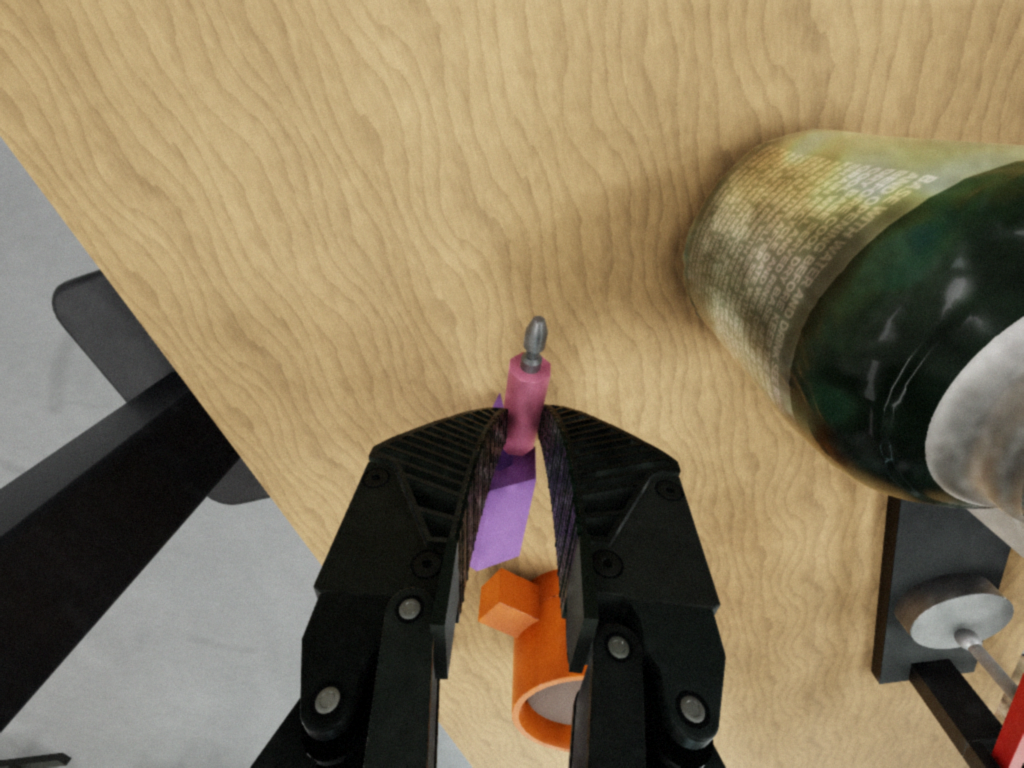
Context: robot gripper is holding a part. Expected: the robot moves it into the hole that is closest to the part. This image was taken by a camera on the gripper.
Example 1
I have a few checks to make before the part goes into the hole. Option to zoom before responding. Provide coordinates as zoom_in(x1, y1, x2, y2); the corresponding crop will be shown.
zoom_in(440, 260, 670, 490)
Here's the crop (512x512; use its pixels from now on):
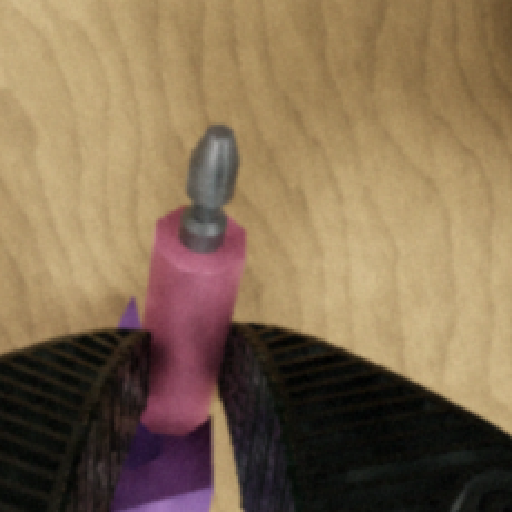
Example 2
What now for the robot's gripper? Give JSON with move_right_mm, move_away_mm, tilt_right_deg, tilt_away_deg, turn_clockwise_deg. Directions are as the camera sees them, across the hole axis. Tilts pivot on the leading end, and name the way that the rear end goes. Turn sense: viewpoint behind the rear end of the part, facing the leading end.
{"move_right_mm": -7.1, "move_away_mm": -7.1, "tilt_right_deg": 0, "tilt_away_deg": 19, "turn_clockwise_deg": 0}
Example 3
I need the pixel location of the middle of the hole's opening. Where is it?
(118, 436)
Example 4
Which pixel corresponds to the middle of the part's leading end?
(170, 403)
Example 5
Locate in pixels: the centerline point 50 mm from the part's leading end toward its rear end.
(213, 169)
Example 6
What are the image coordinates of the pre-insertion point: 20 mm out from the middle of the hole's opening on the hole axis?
(134, 328)
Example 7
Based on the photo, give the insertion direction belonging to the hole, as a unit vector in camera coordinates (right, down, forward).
[-0.14, 0.86, 0.49]
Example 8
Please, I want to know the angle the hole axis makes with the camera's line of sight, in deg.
51°
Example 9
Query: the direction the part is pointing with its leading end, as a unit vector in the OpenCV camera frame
[-0.10, 0.66, 0.75]
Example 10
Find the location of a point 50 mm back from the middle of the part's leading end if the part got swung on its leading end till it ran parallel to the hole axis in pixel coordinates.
(224, 104)
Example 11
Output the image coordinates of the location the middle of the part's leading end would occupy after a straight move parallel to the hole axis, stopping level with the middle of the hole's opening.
(167, 416)
